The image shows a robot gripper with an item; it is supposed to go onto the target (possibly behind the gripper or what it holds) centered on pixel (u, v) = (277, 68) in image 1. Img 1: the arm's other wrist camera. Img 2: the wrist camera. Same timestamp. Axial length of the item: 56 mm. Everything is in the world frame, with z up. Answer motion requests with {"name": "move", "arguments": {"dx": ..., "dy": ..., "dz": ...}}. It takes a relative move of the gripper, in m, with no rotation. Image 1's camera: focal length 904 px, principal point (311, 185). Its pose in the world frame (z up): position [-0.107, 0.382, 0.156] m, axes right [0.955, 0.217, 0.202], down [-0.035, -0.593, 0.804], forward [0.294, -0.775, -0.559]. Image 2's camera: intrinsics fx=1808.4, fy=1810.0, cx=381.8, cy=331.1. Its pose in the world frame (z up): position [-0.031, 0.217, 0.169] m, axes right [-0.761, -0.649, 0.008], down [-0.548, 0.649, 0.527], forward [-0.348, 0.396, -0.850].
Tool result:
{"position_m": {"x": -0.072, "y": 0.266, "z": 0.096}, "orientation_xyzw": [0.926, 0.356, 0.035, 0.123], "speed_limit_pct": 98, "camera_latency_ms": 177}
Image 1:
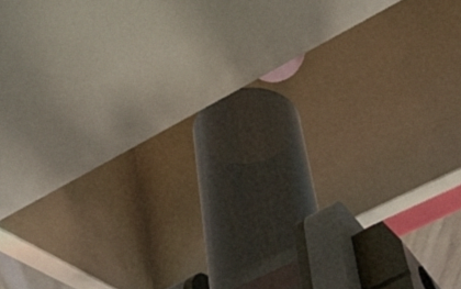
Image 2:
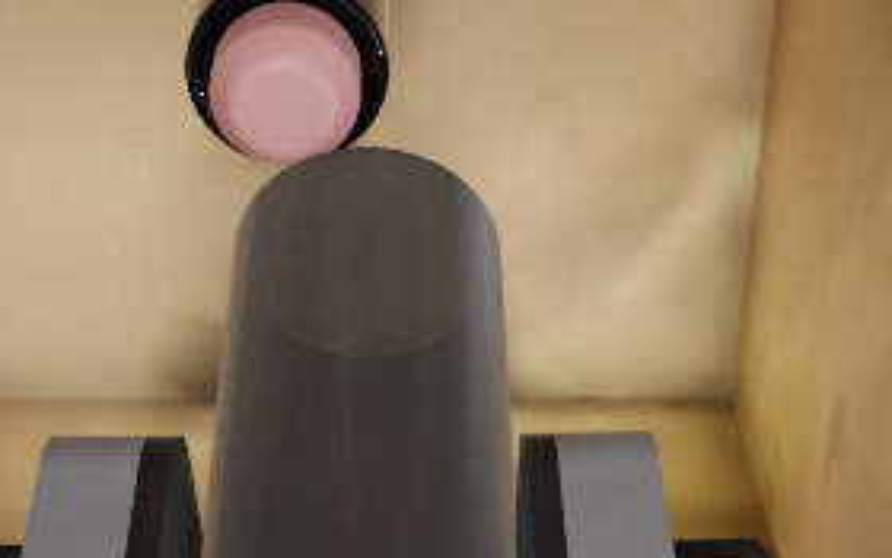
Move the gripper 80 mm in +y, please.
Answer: {"name": "move", "arguments": {"dx": 0.000, "dy": 0.080, "dz": 0.000}}
